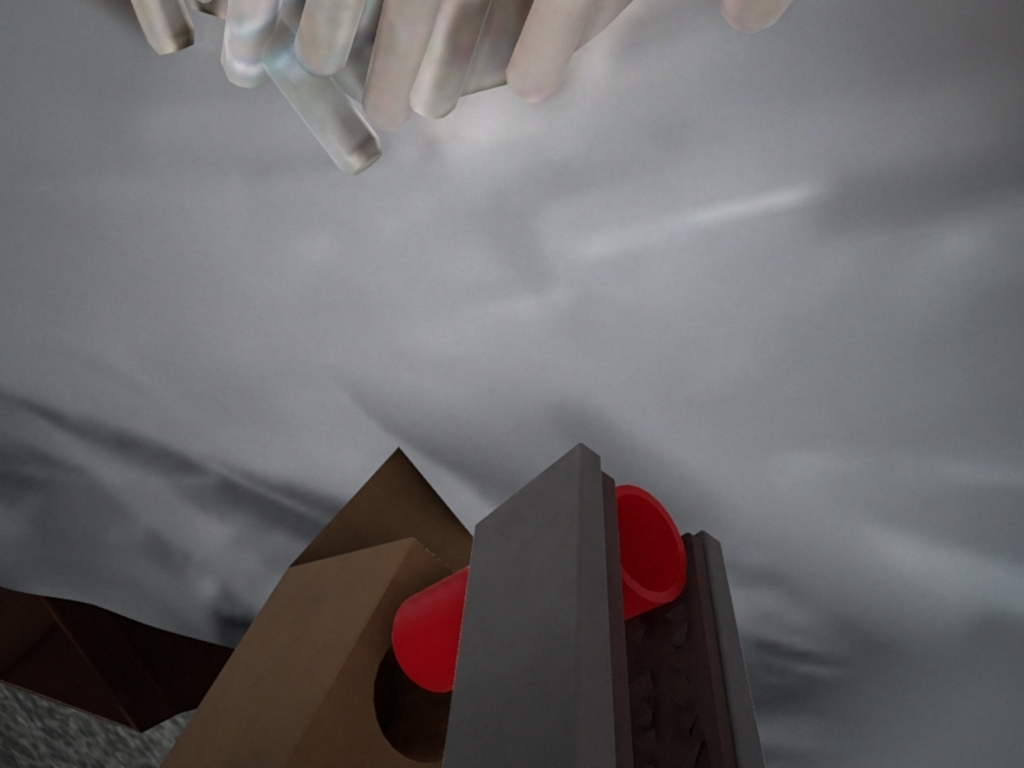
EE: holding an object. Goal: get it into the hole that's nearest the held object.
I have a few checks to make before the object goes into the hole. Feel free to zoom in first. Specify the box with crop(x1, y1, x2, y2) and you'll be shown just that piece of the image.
crop(200, 308, 660, 768)
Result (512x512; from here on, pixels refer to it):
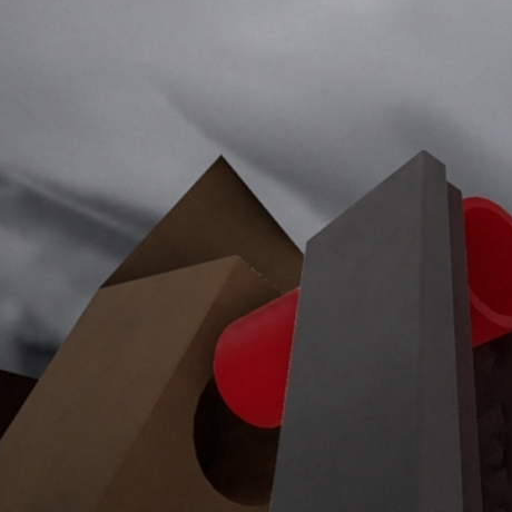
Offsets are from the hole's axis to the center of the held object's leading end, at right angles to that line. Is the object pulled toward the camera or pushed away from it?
pulled
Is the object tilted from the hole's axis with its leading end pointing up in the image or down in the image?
down
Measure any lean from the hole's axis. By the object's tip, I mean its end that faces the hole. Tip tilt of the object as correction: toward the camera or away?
As correction, the tip should be tilted 6.2° away from the camera.
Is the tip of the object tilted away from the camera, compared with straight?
No
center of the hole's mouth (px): (256, 429)
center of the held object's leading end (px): (255, 373)
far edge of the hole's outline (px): (315, 424)
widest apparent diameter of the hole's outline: 152 px
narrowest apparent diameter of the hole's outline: 123 px
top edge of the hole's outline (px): (253, 354)
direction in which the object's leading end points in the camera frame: [-0.65, 0.44, 0.62]
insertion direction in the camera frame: [-0.60, 0.24, 0.76]
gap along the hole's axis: 5 mm
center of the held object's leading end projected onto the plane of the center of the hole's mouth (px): (237, 375)
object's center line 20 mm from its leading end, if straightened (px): (344, 364)
